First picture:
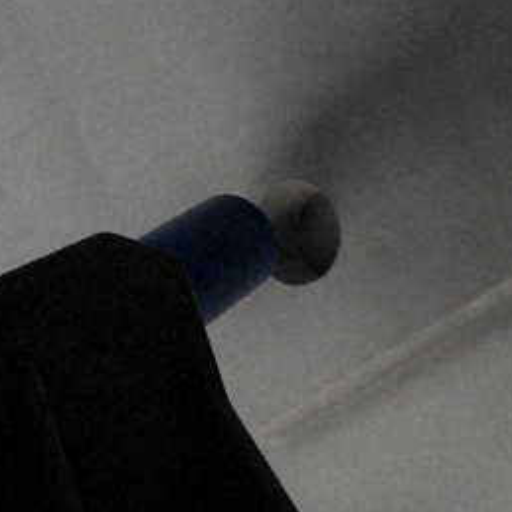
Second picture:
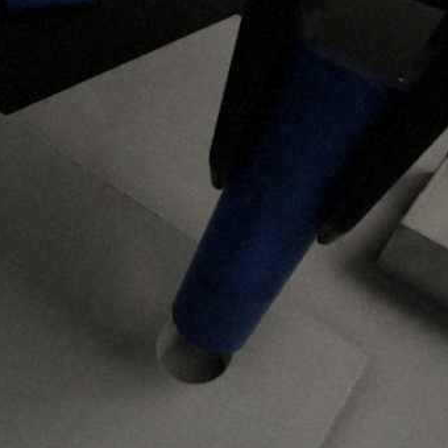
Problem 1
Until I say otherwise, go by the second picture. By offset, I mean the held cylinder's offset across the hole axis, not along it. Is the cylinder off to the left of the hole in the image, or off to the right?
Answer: It's off to the right.

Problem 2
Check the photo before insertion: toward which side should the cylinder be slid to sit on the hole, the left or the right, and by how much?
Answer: The left, 2.1 mm

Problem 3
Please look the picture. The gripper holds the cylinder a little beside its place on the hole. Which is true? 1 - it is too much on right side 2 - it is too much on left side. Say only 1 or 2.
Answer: 1

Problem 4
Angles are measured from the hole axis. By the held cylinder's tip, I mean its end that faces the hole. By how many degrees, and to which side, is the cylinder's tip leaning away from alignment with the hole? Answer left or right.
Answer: 12.6 degrees, left

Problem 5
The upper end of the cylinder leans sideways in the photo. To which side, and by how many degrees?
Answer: Right, 12.6°

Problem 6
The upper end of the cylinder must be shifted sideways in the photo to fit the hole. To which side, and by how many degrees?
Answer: Left, 12.6°

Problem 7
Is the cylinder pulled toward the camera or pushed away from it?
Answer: pulled

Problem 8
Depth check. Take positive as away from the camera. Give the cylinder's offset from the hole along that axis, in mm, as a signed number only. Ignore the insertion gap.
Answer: -1.3

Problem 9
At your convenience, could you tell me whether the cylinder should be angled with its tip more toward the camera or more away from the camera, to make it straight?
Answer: Away

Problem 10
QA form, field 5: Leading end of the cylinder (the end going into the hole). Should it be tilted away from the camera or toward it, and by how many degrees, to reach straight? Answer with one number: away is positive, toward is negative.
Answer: 12.8°
